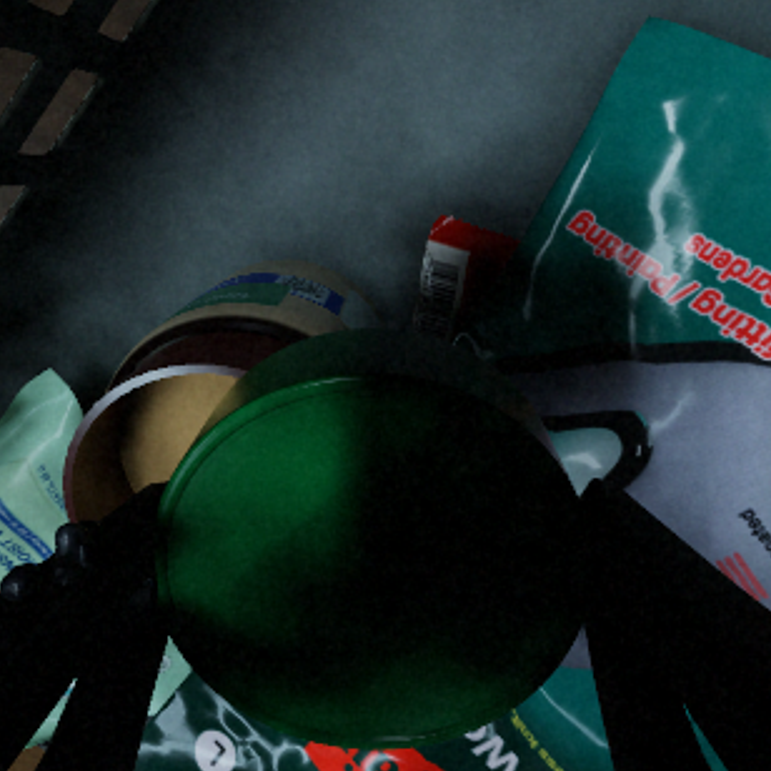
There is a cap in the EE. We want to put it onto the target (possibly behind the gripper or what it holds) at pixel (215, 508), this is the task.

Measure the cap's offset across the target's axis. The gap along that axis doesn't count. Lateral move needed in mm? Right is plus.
-28.2 mm
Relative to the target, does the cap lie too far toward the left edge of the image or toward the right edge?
It lies too far toward the right edge.
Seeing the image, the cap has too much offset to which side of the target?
The right
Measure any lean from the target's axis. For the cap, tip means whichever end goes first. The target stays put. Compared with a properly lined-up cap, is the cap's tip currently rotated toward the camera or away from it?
The tip is rotated 2° away from the camera.
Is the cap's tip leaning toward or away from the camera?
It's leaning away from the camera.
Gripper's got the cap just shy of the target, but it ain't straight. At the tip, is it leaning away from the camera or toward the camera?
Away
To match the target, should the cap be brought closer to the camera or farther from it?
Farther
